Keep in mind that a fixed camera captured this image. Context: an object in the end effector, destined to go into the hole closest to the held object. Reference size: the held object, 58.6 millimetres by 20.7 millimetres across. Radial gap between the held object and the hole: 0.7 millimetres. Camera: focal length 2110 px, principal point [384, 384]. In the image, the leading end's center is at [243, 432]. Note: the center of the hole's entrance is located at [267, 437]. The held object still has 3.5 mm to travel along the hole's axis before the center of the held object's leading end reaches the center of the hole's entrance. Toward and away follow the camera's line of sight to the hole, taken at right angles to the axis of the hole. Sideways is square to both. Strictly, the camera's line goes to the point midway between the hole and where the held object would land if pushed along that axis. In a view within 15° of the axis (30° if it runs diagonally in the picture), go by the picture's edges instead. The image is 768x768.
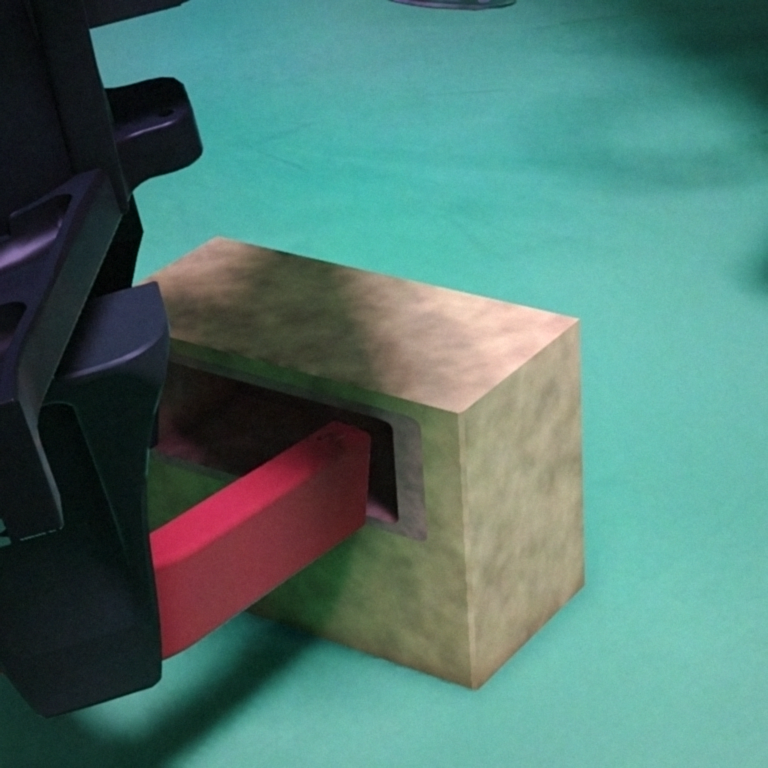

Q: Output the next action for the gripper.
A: Tilt the object's tail end 3.2° down in the image and 3.3° away from the camera, pivoting on its leading end. Roll it 5.3° counterclockwise, as seen from its tail end. Shift the object 3.4 mm down in the image and 0.8 mm toward the camera. Then guide it straight in.

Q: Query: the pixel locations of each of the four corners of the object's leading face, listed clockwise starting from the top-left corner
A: [126, 341], [372, 432], [366, 527], [126, 432]

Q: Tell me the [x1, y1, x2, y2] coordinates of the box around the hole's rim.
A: [141, 353, 399, 524]

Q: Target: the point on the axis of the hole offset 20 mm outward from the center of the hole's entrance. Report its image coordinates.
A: [202, 483]

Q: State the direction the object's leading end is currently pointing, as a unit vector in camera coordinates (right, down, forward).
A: [0.56, -0.34, 0.76]

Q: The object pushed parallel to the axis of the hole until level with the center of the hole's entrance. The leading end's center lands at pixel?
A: [254, 424]

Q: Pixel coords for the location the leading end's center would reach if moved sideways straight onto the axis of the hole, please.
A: [256, 445]

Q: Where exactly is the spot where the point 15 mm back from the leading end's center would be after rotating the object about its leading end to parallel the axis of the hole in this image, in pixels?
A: [195, 467]

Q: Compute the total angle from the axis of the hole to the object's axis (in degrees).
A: 4.6
